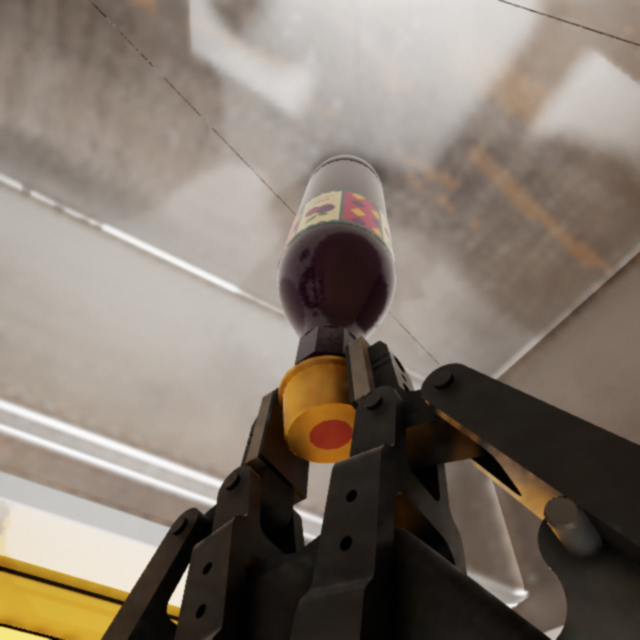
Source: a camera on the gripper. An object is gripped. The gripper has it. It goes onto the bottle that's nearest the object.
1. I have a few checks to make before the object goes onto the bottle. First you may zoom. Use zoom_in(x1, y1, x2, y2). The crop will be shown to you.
zoom_in(240, 320, 390, 470)
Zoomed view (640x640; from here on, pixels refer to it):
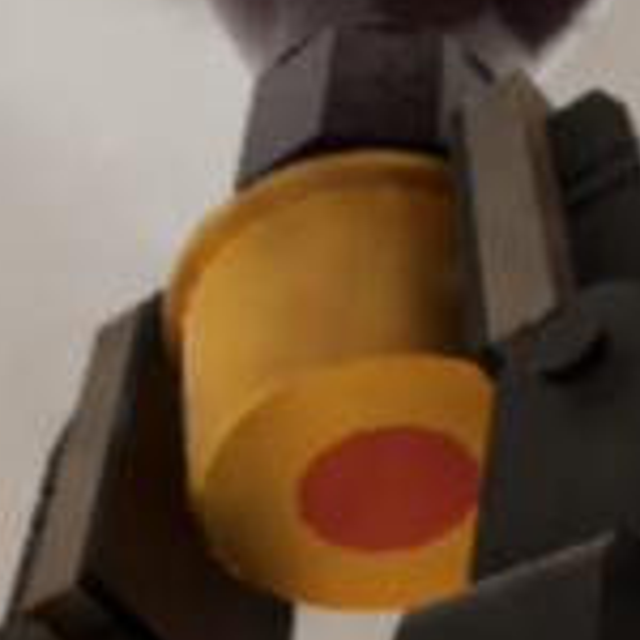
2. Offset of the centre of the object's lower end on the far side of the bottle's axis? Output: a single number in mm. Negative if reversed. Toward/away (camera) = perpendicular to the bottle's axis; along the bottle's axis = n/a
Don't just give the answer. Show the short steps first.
Leading end at (359, 305), bottle at (370, 245)
Gap along the axis ≈ 7.1 mm
Pushed straight on, it lands at (365, 247)
Its miss has a component of 2.1 px away from the camera
Scale that way ≈ 8.41 px/mm
Offset = 2.1 / 8.41 = 0.2 mm
Answer: 0.2
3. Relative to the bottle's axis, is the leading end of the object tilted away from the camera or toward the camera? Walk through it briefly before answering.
If it were straight, the object would be seen about 45° from end-on
It's seen about 44° from end-on
Its tail end leans 45 - 44 = 1° toward the camera, so its leading end points away from the camera
Answer: away
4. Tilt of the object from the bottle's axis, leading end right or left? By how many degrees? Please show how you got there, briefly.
Leading end at (359, 305)
10 mm back along its center line: (373, 392)
If it were straight, that would be at (350, 394)
The difference has a component of 22.9 px right
At about 12.57 px/mm, that's 22.9 / 12.57 = 1.8 mm
Its tail end leans asin(1.8 / 10) = 10° that way, so its leading end points left
Answer: left, 10°
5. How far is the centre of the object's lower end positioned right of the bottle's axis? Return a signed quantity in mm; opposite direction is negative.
-0.4
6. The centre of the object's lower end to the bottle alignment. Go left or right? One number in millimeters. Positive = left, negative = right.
-0.4
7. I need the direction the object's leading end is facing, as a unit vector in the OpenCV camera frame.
[-0.10, -0.55, 0.83]
